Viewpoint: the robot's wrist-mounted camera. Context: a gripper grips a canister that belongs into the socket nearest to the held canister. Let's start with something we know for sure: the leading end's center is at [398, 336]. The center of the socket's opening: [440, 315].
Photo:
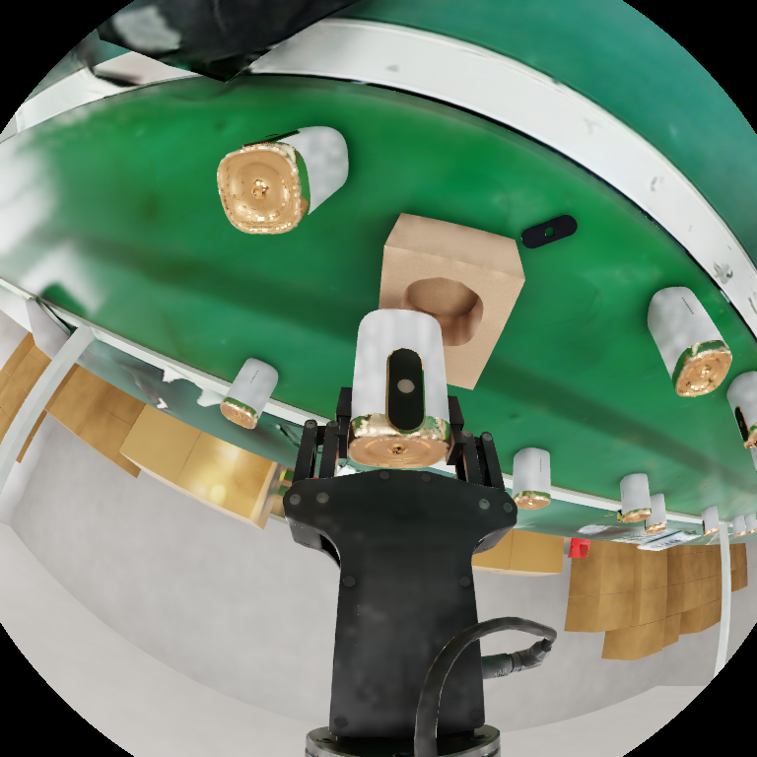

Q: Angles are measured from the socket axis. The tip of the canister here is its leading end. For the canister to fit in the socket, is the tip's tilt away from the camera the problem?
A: No

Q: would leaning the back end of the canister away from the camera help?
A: no

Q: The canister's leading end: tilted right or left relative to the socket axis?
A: left

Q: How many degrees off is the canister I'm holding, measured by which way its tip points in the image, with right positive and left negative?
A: -11.7°

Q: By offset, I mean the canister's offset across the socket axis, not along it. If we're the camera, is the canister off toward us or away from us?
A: away from us

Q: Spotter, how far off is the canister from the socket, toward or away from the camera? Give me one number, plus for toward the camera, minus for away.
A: -8 mm

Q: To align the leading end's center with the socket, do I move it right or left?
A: right

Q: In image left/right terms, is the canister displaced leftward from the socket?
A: Yes

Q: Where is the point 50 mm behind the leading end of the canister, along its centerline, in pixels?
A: [398, 410]

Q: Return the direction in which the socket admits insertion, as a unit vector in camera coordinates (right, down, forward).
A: [0.23, -0.76, 0.60]

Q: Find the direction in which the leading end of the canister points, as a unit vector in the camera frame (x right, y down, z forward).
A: [0.04, -0.84, 0.54]

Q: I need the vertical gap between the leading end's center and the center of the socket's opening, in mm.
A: 20 mm

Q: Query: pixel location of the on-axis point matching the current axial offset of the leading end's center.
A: [437, 336]

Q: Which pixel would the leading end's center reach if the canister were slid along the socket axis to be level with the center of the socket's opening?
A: [404, 316]
